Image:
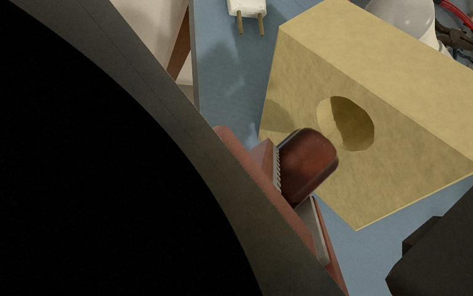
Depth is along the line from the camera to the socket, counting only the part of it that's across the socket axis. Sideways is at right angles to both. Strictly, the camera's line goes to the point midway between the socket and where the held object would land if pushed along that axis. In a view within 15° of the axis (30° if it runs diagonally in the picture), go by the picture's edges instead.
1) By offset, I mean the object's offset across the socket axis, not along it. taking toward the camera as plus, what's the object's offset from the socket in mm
-2.2 mm

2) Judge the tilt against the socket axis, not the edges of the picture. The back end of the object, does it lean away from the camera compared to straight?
Yes

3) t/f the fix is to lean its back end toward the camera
true
